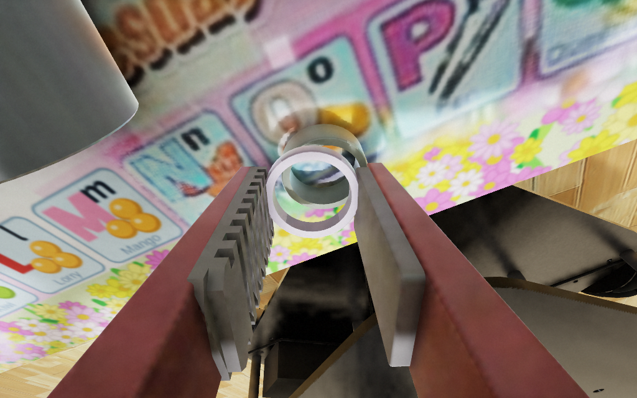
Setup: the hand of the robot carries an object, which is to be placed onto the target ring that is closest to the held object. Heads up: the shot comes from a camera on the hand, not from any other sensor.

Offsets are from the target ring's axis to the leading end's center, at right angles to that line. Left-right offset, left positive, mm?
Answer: 4 mm

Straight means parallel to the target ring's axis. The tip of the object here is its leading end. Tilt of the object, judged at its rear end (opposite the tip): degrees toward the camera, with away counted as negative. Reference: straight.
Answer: 14°

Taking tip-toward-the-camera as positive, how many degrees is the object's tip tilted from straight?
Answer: -14 degrees

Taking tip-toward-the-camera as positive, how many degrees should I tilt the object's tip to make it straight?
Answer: 14 degrees

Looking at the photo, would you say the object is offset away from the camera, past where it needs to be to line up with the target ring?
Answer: No

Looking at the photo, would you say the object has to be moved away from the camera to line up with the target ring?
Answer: Yes
